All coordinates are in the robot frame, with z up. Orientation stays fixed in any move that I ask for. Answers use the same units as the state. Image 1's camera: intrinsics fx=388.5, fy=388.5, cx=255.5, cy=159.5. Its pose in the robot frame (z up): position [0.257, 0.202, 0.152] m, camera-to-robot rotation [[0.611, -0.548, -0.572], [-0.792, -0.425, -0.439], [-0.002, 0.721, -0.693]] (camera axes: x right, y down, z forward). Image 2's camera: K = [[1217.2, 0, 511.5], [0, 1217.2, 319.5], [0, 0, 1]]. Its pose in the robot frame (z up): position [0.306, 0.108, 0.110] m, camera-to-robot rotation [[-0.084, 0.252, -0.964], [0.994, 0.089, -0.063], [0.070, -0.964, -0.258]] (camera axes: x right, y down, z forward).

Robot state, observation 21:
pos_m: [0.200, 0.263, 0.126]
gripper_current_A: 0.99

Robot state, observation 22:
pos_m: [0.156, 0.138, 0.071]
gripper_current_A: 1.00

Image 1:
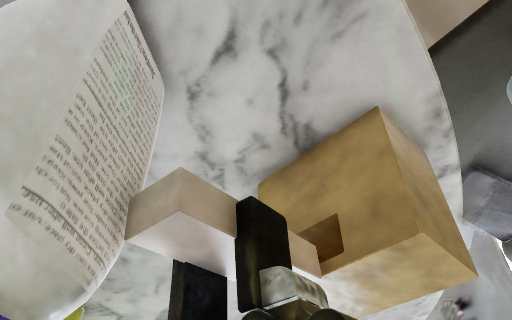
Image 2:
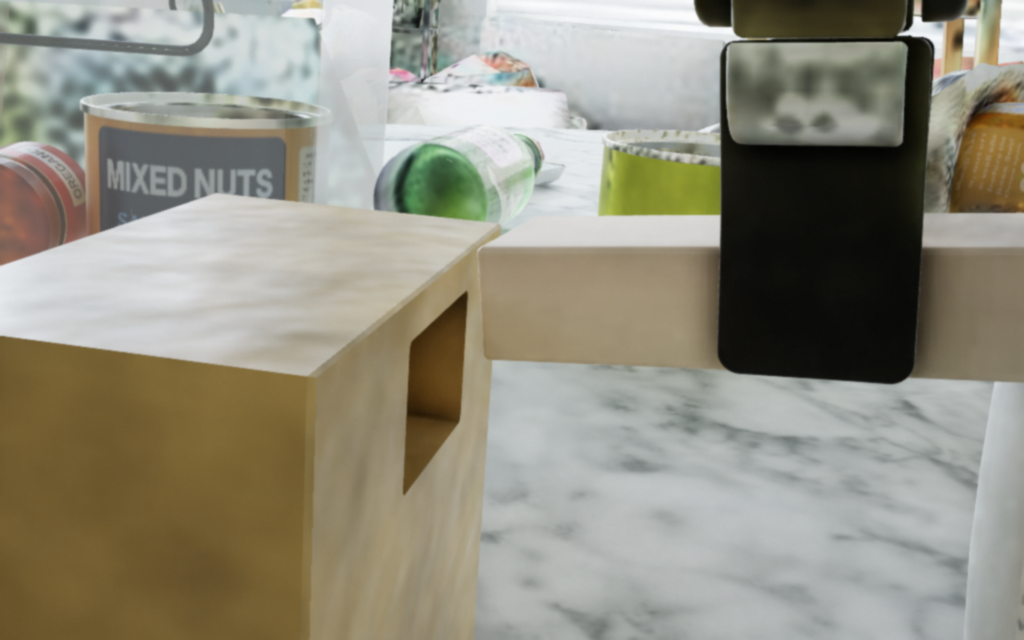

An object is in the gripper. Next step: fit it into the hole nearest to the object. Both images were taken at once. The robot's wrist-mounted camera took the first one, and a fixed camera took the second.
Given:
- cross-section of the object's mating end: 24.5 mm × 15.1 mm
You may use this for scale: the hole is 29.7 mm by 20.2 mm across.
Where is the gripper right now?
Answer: [0.156, 0.138, 0.071]
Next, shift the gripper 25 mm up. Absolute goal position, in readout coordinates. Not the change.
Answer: [0.156, 0.138, 0.096]
